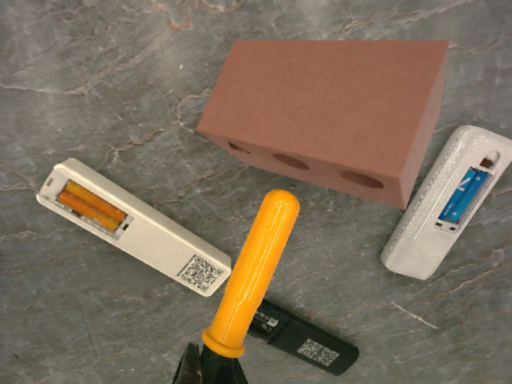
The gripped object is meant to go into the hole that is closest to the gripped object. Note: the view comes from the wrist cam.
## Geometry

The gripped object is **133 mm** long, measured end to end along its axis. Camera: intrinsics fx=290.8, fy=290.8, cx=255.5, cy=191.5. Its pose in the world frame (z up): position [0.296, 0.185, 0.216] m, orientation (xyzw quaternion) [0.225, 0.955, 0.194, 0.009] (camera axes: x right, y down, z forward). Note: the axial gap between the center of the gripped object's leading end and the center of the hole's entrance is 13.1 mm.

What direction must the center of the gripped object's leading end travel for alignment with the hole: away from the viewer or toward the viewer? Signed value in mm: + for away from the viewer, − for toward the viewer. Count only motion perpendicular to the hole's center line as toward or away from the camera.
-2

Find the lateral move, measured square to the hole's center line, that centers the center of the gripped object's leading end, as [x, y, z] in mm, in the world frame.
[2.1, -3.3, 0.9]

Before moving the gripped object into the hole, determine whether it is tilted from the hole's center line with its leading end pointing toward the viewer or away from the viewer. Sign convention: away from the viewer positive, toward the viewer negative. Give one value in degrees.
1

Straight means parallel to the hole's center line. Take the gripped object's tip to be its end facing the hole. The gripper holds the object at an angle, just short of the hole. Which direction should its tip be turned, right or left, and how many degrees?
Left, 2 degrees

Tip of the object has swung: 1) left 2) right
2

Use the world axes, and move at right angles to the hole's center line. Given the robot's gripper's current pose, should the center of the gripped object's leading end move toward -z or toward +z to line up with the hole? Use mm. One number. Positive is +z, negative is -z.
1

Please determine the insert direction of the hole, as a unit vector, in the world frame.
[-0.72, -0.57, -0.39]

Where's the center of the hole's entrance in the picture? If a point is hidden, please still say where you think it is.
[290, 161]

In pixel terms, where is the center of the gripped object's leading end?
[287, 191]

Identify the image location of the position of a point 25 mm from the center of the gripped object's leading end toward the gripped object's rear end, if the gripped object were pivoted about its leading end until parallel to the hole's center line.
[266, 243]

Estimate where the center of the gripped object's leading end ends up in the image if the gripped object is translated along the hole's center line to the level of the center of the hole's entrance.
[297, 165]
